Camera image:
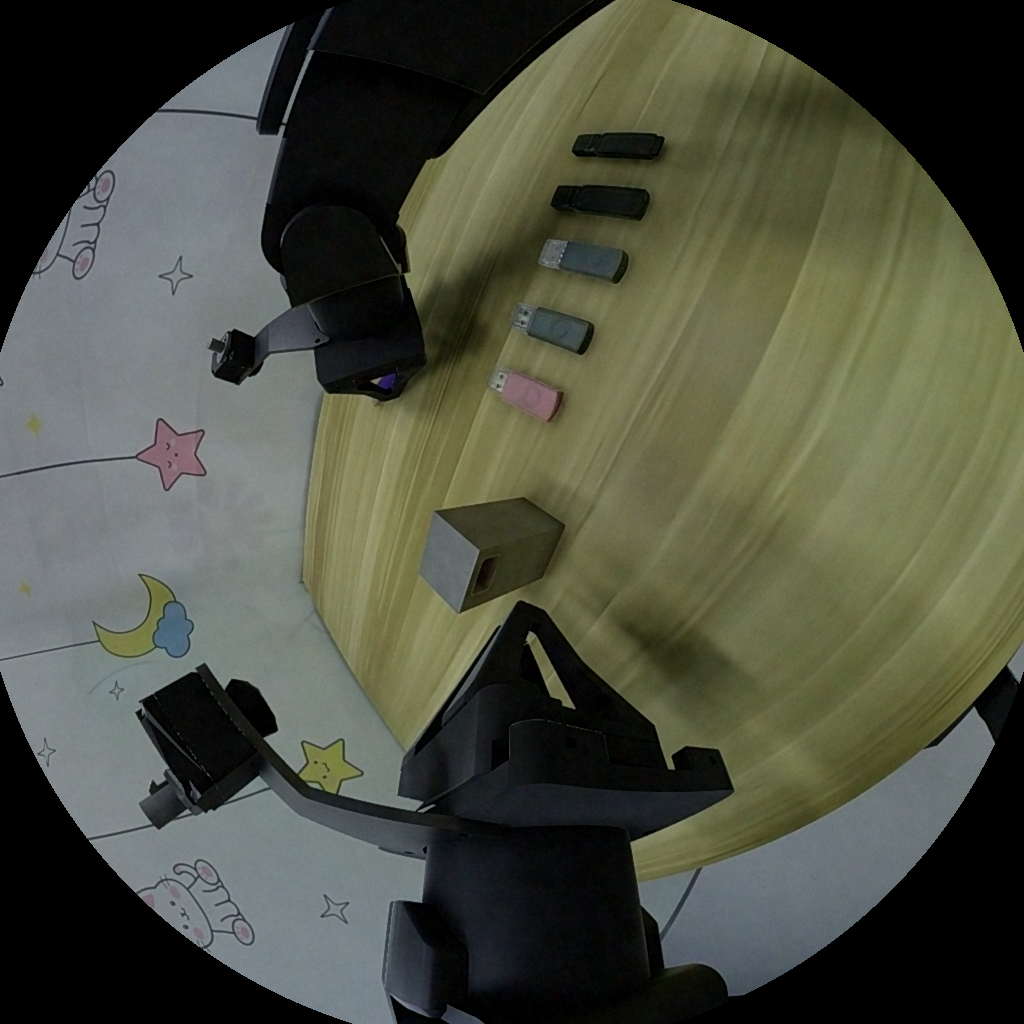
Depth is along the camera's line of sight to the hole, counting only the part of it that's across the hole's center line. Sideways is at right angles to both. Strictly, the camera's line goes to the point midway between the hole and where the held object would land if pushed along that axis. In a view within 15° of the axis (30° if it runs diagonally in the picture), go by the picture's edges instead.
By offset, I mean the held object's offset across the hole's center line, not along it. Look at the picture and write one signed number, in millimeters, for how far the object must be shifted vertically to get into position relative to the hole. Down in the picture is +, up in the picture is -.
-4.4 mm

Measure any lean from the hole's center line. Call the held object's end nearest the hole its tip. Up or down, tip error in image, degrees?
Up 5°

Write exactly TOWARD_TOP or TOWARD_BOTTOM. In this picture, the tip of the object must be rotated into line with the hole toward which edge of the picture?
TOWARD_BOTTOM

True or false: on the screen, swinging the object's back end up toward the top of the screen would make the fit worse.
False

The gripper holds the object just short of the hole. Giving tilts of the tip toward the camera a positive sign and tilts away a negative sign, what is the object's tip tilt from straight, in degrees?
+8°

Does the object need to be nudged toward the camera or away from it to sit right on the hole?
Toward it

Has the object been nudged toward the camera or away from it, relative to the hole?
Away from it
